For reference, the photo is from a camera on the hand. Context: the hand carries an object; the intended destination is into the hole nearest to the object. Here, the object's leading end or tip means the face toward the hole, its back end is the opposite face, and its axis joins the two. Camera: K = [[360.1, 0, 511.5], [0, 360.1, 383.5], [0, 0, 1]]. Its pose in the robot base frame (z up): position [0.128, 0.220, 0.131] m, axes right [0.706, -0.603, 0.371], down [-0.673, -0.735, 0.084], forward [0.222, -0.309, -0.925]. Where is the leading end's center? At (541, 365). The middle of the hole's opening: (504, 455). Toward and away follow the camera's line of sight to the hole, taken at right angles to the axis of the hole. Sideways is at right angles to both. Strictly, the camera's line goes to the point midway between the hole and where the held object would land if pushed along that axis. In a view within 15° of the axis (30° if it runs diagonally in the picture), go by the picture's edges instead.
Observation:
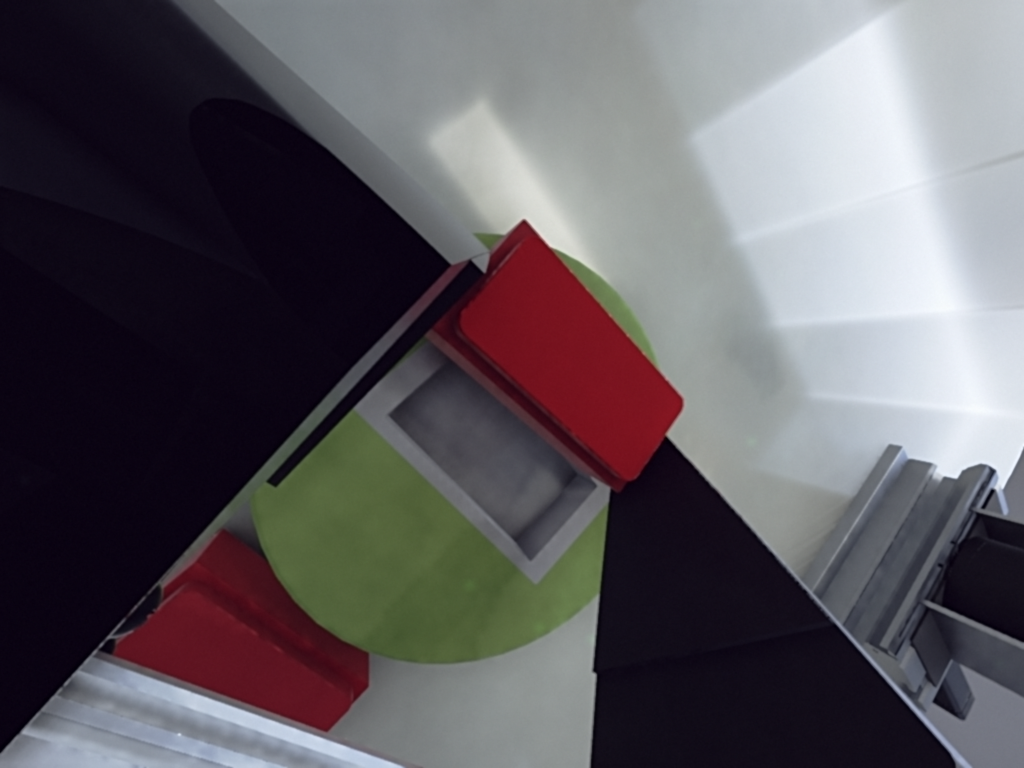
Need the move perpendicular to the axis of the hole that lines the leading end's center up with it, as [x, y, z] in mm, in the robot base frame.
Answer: [-24.9, -14.1, 0.0]
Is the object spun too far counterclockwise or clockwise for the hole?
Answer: Counterclockwise
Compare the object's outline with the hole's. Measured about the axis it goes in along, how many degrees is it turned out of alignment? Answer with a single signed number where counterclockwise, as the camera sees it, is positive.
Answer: +8 degrees
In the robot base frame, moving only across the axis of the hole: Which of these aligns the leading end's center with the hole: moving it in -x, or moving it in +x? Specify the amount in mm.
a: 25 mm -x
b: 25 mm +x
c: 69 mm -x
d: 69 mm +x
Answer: a
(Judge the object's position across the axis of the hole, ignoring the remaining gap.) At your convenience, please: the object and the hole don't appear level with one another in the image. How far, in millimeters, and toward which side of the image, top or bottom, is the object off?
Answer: Toward the top, 29 mm
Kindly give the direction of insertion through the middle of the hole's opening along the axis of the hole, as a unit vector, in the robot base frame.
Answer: [0.00, 0.00, -1.00]
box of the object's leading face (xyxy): [418, 241, 637, 470]
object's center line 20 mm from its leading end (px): (578, 368)
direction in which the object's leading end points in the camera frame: [-0.36, -0.09, 0.93]
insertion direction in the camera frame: [-0.37, -0.08, 0.92]
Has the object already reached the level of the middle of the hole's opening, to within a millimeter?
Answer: no
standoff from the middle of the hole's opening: 4 mm
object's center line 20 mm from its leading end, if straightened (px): (579, 368)
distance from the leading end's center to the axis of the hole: 29 mm
